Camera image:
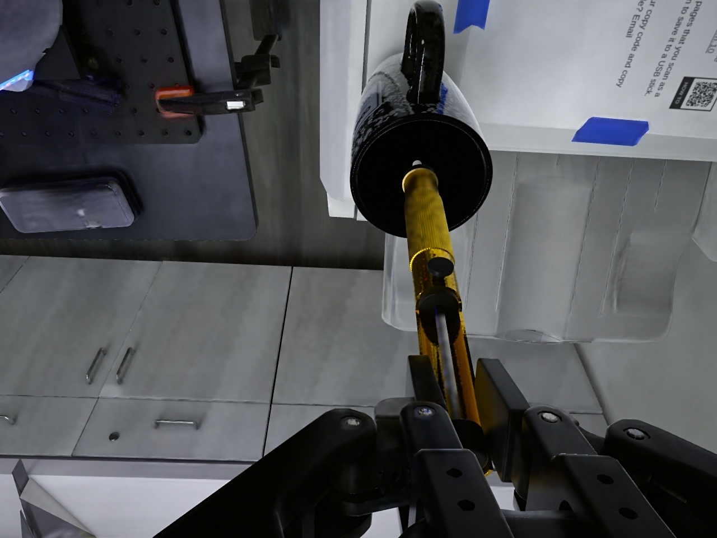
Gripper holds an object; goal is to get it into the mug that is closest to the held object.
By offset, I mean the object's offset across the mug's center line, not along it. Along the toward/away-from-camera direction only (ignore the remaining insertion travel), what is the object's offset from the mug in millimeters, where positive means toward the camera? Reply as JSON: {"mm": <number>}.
{"mm": 14.3}
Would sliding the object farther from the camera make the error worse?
No
